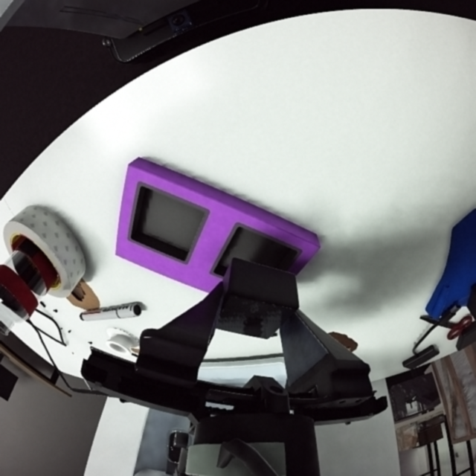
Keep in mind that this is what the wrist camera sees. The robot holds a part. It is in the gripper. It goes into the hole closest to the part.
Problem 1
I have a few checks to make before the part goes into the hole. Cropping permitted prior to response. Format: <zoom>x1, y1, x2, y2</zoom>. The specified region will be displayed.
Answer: <zoom>190, 200, 360, 370</zoom>
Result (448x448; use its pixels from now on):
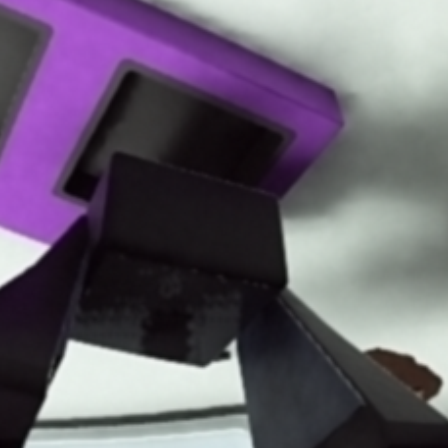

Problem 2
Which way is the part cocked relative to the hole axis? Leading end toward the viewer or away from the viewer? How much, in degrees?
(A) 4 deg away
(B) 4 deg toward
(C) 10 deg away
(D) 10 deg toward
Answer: B

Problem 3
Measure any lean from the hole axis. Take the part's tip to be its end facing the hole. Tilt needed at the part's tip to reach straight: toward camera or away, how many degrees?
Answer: Away, 4°

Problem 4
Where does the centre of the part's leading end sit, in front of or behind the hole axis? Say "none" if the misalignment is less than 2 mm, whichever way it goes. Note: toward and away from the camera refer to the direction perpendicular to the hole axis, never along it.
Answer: Behind

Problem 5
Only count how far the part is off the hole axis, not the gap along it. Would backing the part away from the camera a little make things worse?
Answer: Yes

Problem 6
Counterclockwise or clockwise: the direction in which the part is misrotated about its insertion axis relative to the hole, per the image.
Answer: counterclockwise

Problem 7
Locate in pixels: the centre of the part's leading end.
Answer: [167, 226]

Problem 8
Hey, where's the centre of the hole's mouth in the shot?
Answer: [168, 166]

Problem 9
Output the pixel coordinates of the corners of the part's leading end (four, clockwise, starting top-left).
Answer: [113, 146], [280, 193], [208, 287], [66, 253]

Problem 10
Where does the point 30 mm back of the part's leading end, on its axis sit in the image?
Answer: [163, 315]

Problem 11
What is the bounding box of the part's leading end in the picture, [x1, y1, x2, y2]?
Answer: [66, 146, 280, 287]

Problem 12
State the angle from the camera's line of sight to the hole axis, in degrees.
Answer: 42 deg

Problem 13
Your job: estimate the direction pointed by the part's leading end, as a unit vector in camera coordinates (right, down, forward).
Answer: [0.08, -0.64, 0.77]

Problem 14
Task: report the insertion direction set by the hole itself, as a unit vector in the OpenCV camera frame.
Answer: [0.08, -0.59, 0.81]

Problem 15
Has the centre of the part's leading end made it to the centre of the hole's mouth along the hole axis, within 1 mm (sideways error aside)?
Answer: No

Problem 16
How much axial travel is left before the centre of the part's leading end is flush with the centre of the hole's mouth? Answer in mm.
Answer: 17.0 mm

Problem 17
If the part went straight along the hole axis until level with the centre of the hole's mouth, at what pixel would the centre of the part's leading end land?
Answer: [169, 185]

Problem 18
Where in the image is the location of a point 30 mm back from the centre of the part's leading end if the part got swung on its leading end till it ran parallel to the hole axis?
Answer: [162, 311]
